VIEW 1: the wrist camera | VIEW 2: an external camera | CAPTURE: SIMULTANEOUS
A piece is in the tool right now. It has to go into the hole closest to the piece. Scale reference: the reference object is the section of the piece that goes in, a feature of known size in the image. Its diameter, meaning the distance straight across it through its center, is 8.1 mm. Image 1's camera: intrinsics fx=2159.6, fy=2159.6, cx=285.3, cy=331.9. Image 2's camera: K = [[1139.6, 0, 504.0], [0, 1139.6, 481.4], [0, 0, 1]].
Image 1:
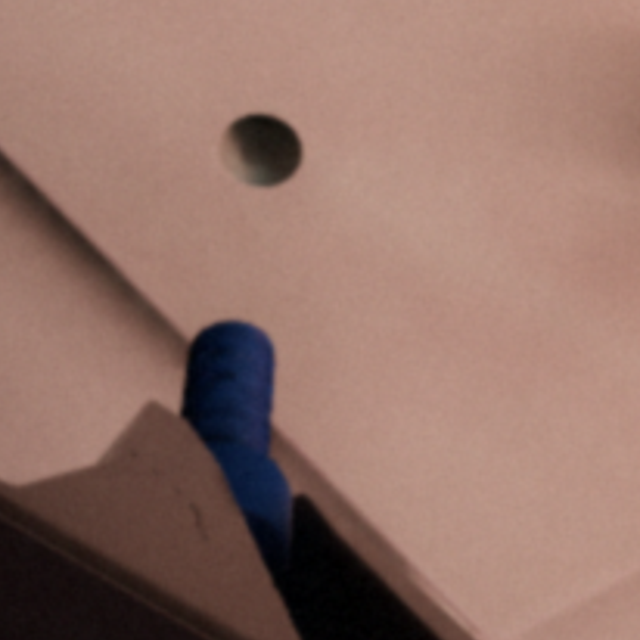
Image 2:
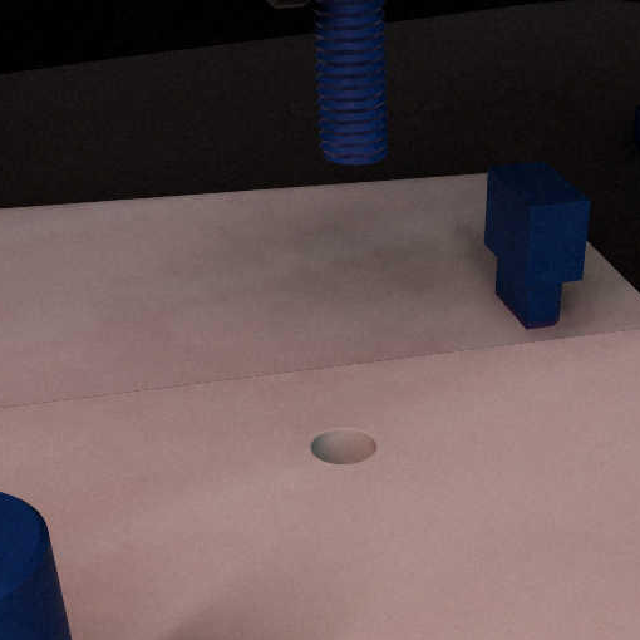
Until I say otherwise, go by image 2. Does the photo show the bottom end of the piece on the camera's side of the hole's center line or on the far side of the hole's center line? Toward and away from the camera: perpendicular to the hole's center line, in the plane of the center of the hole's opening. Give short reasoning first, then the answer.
Image 2: leading end at [354, 152], hole at [343, 445]
Image 1: leading end at [231, 355], hole at [259, 151]
Let g be the gap along the axis, d the offset away from image 2's camera, and s the offset to the right in image 2
s ≈ 2.3 mm
In image 2 it looks 34.8 mm out along the axis: 0.84 g + 0.55 d = 34.8
In image 1 it looks -0.3 mm across the axis (right is positive): -0.84 d - 0.54 s = -0.3
Solving: g = 42.2 mm, d = -1.1 mm
Answer: Camera's side
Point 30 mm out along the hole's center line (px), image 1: [241, 304]
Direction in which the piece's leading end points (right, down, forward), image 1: [0.04, -0.58, 0.81]
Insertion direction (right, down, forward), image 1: [0.05, -0.57, 0.82]
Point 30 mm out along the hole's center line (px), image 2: [338, 246]
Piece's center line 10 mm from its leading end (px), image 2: [351, 66]
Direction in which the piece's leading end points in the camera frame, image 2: [-0.04, 0.81, 0.58]
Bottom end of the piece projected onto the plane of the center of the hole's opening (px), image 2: [360, 449]
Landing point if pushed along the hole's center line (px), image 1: [260, 131]
